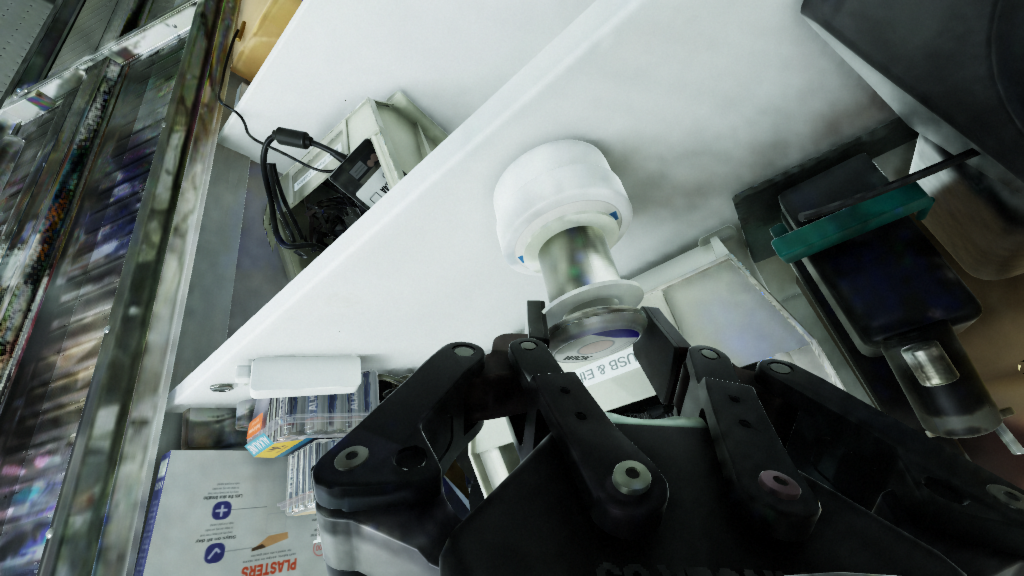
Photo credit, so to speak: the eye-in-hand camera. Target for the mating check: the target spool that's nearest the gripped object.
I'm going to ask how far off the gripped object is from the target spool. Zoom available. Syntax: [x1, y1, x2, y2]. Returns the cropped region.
[480, 200, 690, 410]
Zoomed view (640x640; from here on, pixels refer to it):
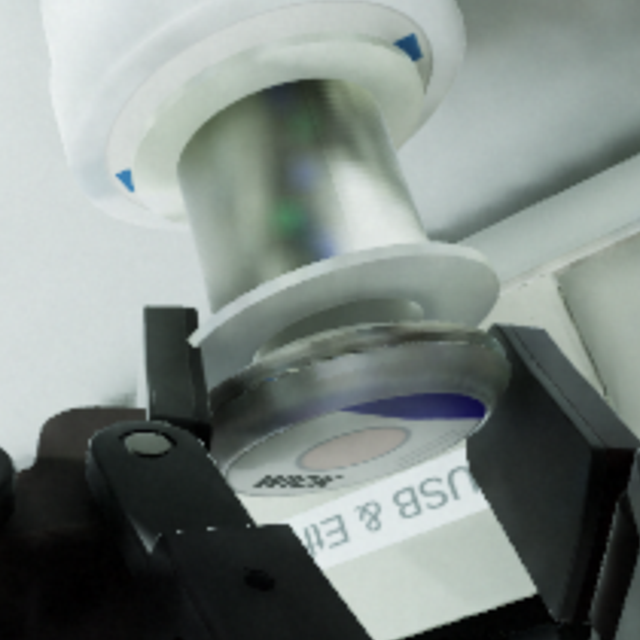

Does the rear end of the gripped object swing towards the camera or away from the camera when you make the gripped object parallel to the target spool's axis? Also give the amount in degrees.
Towards, 0.1°

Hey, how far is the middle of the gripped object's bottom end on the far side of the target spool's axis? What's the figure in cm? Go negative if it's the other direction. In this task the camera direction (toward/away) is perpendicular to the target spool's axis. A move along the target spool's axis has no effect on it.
0.6

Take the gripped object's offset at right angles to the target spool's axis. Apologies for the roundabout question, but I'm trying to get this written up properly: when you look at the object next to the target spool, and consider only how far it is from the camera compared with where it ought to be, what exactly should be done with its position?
Move it closer to the camera
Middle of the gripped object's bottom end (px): [328, 369]
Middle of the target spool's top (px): [339, 343]
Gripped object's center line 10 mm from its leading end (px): [350, 439]
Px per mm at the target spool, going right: 7.9
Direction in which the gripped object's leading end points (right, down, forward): [-0.20, -0.87, 0.46]

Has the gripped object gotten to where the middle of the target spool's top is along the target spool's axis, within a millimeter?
Yes
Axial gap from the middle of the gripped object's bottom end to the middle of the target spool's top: 0.1 cm
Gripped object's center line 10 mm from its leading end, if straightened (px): [350, 439]
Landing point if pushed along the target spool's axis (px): [326, 364]
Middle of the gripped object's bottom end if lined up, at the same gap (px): [341, 348]
